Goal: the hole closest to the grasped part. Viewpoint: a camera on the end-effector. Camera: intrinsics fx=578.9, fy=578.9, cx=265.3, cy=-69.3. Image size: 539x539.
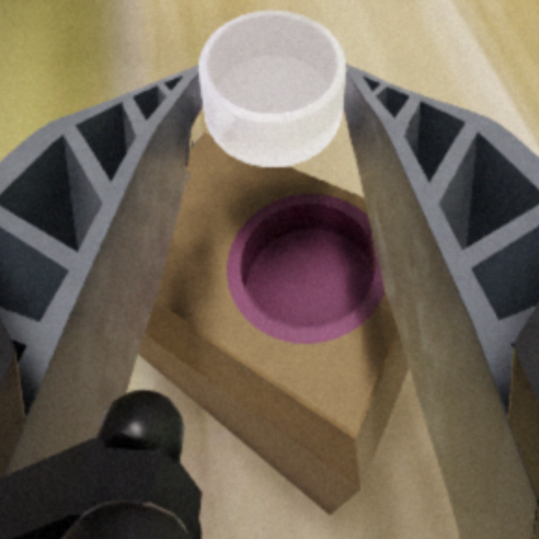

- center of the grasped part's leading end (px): (273, 107)
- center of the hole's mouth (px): (307, 259)
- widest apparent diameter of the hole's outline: 135 px
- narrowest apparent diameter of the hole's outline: 123 px
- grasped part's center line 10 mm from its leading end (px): (272, 74)
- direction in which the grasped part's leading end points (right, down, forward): [0.02, 0.81, 0.58]
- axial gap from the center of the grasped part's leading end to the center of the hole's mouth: 3.92 cm
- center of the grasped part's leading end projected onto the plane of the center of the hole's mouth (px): (293, 245)

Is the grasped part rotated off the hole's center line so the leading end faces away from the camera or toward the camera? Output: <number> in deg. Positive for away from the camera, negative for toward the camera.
13

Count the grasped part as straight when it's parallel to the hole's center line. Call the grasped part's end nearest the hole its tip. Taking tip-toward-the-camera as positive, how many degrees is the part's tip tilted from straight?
-13 degrees

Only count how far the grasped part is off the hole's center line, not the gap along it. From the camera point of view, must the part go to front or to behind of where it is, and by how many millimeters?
To front, 3.8 mm

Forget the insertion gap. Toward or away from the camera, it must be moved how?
Toward the camera

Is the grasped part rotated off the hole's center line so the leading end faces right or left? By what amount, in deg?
5° left

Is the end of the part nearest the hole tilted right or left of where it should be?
left
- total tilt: 14°
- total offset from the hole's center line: 0.46 cm
